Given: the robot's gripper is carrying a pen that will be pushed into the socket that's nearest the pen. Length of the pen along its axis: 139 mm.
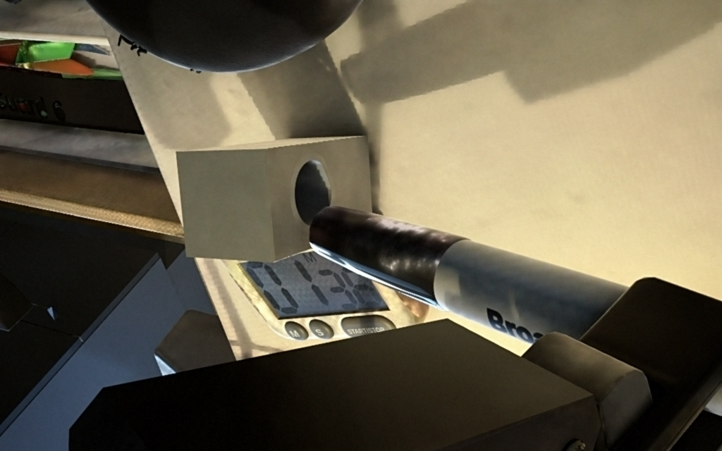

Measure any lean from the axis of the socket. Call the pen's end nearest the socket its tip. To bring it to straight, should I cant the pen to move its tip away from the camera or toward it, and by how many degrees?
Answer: Tip toward the camera, 18.2°

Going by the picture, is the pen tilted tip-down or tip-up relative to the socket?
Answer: tip-up

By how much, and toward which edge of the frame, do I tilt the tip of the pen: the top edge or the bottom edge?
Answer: 10.4° toward the bottom edge

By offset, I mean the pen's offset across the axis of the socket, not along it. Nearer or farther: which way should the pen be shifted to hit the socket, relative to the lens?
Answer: Farther

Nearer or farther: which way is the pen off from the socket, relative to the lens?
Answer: Nearer

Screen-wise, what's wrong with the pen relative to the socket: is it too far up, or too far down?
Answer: It's too far down on the screen.
